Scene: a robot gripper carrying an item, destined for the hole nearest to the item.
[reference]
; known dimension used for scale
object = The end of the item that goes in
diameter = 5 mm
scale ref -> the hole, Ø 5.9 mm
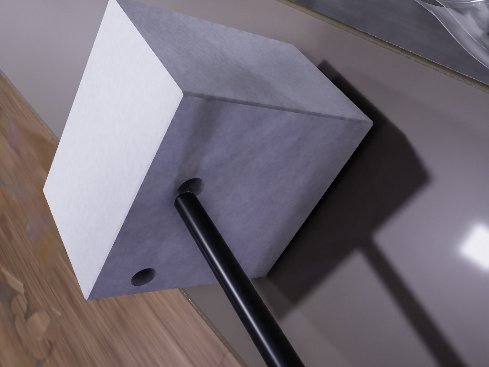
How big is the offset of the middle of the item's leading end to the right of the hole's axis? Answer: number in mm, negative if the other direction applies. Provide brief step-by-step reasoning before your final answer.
Leading end at [182, 197], hole at [190, 189]
Gap along the axis ≈ 1.2 mm
Pushed straight in, it lands at [180, 193]
Its miss has a component of 11.1 px to the left
Scale that way ≈ 5.18 px/mm
Offset = 11.1 / 5.18 = 2.1 mm
=> -2.1

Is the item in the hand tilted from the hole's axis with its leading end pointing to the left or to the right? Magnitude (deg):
0 degrees

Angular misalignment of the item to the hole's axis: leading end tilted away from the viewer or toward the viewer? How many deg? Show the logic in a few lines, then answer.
If it were straight, the item would be seen about 53° from end-on
It's seen about 60° from end-on
Its tail end leans 60 - 53 = 7° away from the viewer, so its leading end points toward the viewer
=> Toward, 7 degrees

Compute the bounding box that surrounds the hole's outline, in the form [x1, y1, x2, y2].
[177, 177, 204, 200]

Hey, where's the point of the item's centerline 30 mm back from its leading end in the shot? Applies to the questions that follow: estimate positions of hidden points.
[264, 331]

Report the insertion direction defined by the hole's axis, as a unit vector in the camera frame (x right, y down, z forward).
[-0.48, -0.67, 0.57]

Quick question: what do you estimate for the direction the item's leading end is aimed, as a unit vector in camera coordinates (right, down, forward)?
[-0.51, -0.72, 0.47]

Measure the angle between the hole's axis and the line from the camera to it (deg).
52 degrees

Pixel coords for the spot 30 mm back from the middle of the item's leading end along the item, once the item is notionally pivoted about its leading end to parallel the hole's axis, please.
[260, 325]

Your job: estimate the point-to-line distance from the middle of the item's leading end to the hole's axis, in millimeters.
2.2 mm
